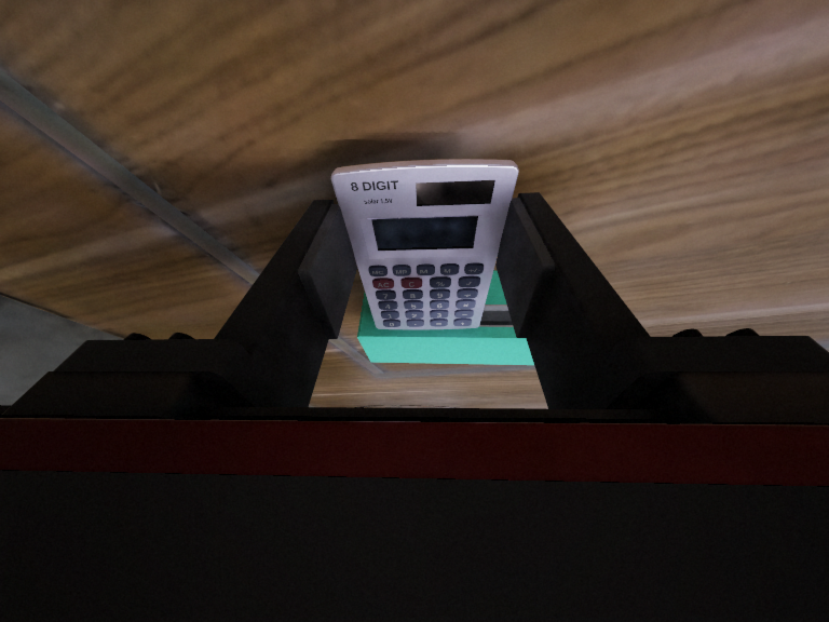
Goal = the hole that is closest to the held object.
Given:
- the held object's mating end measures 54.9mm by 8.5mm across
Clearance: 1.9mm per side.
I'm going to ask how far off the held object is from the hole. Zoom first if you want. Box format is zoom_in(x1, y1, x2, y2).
zoom_in(250, 130, 550, 430)
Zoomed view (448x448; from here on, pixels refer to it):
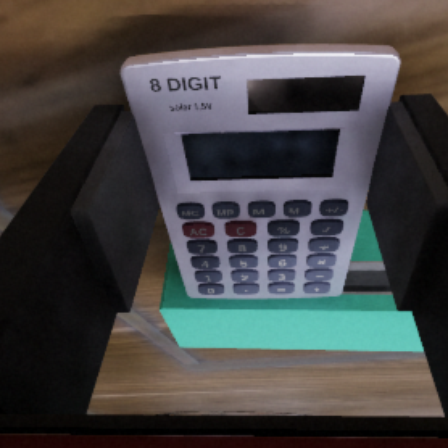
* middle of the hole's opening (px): [334, 277]
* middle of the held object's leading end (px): [263, 292]
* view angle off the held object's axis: 33°
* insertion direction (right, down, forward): [0.06, 0.51, 0.86]
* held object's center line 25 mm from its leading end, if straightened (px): [261, 254]
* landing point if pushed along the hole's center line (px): [263, 294]
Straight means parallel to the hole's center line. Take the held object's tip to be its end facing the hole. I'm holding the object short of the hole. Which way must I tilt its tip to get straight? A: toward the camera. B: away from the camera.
B
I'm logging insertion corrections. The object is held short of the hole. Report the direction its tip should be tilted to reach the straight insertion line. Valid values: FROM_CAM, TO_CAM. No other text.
FROM_CAM
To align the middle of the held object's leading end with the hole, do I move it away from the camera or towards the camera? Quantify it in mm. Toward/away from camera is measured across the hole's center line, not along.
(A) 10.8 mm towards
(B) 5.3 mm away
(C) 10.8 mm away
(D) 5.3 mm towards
C
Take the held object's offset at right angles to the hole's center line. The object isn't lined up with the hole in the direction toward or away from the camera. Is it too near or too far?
Too near
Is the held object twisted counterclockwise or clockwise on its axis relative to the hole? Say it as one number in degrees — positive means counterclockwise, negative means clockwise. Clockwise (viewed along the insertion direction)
2
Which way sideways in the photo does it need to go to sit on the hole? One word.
right
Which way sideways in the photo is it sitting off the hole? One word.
left
